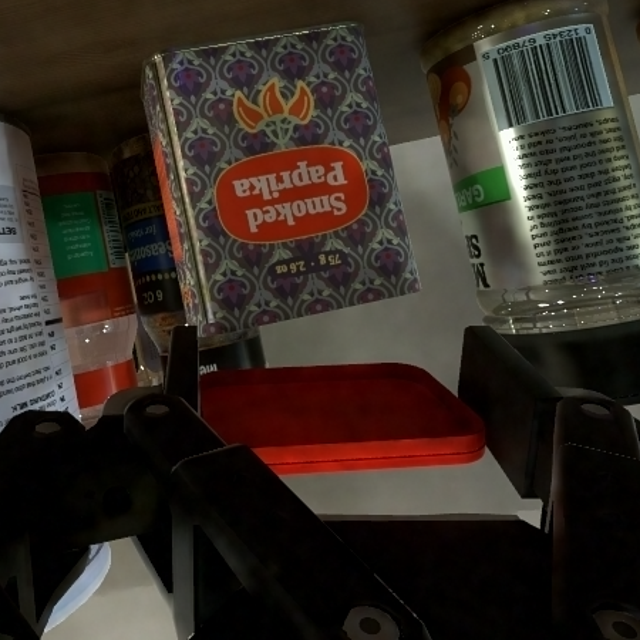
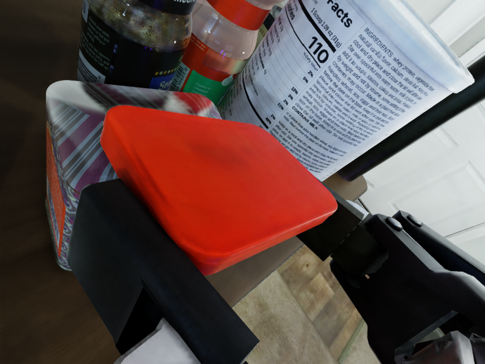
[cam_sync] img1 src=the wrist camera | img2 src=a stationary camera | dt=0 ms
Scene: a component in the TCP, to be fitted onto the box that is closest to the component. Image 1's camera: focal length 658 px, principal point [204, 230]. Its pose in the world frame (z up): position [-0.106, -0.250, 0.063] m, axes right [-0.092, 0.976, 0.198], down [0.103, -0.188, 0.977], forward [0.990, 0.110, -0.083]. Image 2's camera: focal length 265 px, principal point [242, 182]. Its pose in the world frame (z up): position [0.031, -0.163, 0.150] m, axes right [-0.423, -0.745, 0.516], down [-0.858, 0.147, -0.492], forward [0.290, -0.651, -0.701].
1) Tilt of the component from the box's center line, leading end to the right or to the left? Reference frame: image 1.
Right
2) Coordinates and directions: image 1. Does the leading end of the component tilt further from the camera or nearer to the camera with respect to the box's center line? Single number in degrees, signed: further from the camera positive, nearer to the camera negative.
-13
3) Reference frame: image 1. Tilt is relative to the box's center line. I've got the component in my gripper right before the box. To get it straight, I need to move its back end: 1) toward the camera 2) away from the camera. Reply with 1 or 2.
1
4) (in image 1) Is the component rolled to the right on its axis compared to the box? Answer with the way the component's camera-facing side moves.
No
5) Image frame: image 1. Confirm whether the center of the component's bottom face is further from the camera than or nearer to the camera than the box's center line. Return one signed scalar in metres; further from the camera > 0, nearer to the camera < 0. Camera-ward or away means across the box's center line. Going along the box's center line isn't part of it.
-0.0323
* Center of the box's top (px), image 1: [298, 311]
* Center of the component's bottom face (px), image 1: [328, 398]
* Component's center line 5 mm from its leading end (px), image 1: [328, 417]
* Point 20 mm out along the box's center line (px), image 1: [312, 379]
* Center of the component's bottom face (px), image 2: [232, 181]
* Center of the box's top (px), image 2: [159, 133]
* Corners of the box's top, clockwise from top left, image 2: [39, 79], [208, 93], [249, 174], [73, 205]
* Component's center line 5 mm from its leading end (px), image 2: [241, 168]
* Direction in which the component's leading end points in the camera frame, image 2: [-0.50, 0.72, 0.49]
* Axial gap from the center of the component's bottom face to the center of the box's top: 0.0197 m
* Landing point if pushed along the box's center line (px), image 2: [204, 210]
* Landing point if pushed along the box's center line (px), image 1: [311, 318]
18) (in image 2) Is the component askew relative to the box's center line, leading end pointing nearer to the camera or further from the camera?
Nearer
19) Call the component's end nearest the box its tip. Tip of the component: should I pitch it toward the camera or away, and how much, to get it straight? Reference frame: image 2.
Away, 17°
